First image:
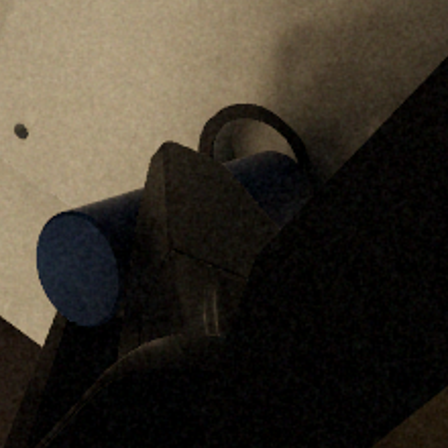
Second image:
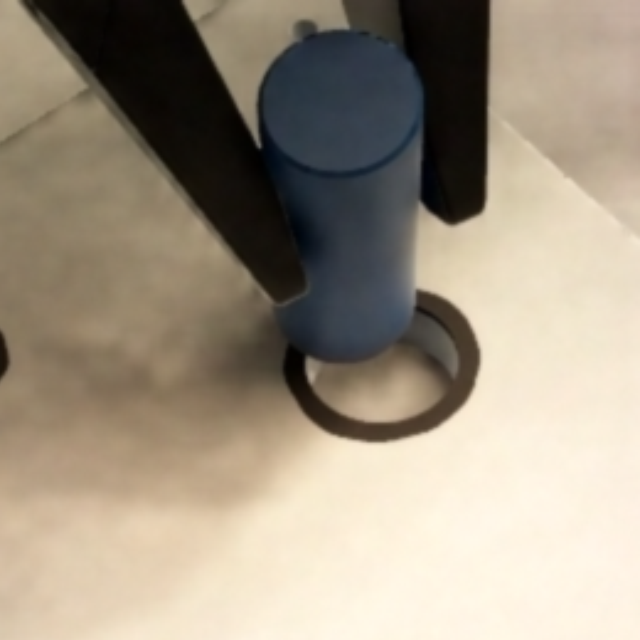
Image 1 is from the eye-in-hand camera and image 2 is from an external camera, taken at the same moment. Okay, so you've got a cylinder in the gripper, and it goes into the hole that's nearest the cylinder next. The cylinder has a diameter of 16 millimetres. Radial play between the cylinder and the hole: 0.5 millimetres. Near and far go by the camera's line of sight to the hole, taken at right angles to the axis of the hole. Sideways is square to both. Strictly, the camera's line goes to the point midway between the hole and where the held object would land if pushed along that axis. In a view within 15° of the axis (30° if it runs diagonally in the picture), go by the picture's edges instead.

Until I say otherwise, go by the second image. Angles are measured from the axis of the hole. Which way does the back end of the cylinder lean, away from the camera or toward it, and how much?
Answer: Toward the camera, 14 degrees.

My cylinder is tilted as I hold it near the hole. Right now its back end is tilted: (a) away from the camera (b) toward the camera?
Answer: b

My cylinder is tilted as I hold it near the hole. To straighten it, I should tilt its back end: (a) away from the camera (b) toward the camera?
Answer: a

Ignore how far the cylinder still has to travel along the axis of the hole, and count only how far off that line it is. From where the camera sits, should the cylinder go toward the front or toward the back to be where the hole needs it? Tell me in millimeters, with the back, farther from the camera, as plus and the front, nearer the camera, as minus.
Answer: -6 mm

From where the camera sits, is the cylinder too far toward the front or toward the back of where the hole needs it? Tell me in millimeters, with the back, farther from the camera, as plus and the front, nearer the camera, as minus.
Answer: +6 mm

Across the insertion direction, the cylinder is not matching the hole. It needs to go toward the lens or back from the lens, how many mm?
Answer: Toward the lens, 6 mm.

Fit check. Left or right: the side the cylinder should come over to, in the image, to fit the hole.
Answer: Right

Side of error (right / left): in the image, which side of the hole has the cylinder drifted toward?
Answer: Left
